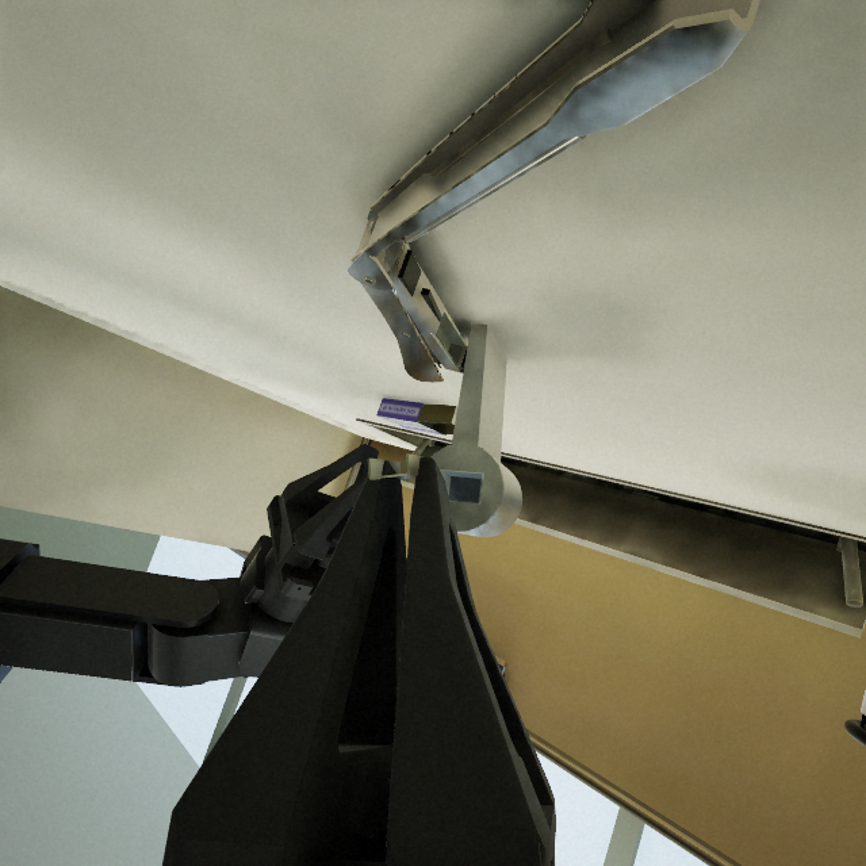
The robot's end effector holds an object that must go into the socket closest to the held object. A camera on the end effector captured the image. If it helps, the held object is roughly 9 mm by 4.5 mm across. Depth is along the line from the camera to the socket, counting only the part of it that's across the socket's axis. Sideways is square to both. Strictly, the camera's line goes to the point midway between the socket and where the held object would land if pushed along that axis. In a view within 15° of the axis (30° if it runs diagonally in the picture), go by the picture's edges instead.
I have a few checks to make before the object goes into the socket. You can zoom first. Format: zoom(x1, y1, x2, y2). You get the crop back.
zoom(320, 350, 530, 560)
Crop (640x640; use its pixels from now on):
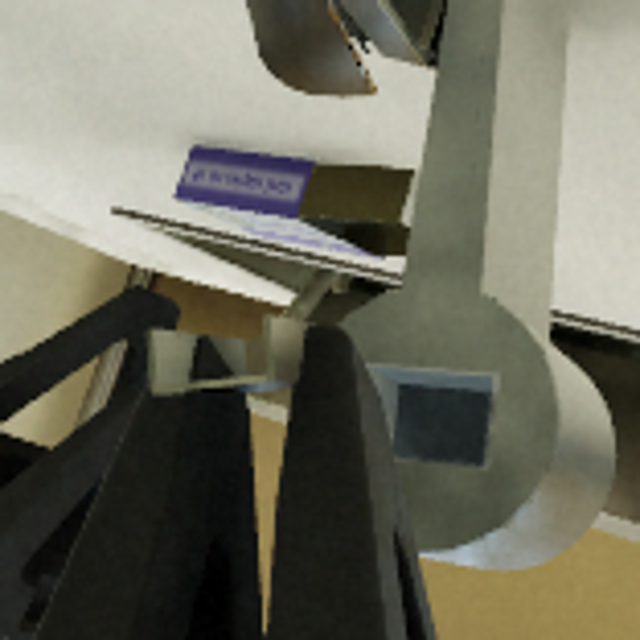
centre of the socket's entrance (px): [425, 415]
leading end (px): [292, 361]
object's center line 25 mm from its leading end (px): [210, 354]
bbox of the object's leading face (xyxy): [238, 328, 347, 393]
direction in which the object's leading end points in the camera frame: [0.20, 0.08, 0.98]
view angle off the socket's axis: 17 degrees
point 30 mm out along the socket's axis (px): [333, 371]
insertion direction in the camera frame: [0.31, 0.22, 0.93]
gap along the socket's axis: 35.6 mm
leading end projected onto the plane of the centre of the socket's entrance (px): [408, 416]
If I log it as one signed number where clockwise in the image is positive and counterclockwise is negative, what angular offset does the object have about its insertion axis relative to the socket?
-11°
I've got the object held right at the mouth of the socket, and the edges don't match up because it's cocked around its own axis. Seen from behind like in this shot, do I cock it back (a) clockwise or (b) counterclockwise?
a
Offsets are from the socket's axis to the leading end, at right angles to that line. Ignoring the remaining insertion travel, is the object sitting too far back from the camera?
Yes.
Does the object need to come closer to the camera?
Yes.
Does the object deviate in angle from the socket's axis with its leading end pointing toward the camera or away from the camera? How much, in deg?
away, 10 degrees
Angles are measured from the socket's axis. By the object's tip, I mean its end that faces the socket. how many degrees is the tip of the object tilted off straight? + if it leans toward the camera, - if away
-10°
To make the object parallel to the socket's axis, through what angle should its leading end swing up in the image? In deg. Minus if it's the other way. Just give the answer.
-5
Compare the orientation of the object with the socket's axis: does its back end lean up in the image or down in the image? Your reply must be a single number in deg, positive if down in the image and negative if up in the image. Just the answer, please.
5
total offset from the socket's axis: 1.8 mm
